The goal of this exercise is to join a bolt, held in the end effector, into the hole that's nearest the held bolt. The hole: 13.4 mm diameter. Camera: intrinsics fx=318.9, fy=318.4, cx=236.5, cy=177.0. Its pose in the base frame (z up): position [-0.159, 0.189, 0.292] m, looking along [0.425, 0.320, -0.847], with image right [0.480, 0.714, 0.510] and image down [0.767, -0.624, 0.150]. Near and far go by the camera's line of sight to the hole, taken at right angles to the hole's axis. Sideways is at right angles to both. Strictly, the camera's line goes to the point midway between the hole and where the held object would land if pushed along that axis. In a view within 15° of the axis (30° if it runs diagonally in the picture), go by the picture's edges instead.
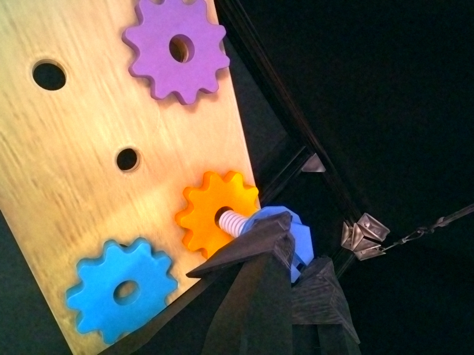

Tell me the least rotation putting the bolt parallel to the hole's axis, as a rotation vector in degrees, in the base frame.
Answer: [-2, 5, 0]

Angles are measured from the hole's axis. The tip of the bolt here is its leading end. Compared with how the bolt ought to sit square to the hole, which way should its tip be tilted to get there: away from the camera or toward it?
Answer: Toward it

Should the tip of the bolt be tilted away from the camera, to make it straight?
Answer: No

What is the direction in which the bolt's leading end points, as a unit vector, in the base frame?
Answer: [0.09, 0.03, -1.00]

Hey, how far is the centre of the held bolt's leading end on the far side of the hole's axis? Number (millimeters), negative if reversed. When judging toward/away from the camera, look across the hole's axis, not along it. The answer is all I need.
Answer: -0.3

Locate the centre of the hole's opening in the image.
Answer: (225, 217)

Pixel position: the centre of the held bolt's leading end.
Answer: (227, 219)

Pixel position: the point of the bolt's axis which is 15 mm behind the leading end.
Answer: (239, 225)

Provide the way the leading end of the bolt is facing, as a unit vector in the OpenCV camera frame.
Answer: [-0.44, -0.10, 0.89]

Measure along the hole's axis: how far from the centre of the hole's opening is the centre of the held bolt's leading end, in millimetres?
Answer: 3.6 mm

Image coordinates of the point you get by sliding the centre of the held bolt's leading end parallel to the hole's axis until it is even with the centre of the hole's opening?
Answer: (224, 217)
